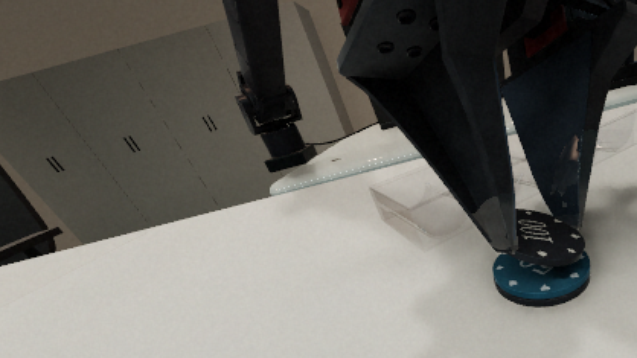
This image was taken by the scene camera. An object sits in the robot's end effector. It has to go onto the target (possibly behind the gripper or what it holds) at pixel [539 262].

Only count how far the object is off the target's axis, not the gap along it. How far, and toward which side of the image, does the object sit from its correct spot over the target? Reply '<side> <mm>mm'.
left 1.0mm

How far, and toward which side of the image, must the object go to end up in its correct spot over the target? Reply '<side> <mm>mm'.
right 1.0mm

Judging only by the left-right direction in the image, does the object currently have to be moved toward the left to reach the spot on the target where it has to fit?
No

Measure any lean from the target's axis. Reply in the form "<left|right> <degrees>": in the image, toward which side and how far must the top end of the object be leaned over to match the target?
left 20
